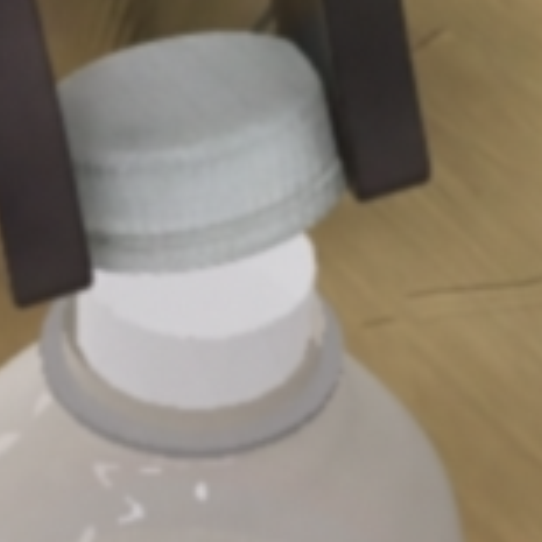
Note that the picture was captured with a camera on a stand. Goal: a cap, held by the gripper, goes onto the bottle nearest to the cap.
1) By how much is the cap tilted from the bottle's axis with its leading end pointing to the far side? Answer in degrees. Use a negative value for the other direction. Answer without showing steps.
-13.3

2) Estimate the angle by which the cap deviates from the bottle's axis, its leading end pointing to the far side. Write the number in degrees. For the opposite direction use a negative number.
-13.3
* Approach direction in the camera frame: [-0.13, 0.79, 0.61]

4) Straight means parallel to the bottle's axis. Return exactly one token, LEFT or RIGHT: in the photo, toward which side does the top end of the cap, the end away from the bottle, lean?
LEFT
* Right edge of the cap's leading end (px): (349, 175)
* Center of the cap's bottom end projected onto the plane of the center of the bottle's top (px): (196, 257)
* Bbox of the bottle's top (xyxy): [78, 183, 315, 337]
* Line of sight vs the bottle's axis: 49.1 deg
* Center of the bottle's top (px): (197, 258)
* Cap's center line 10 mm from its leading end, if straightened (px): (203, 115)
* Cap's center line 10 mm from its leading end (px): (178, 103)
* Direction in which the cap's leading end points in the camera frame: [0.13, 0.89, 0.43]
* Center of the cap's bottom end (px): (199, 200)
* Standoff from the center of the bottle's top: 7.0 mm
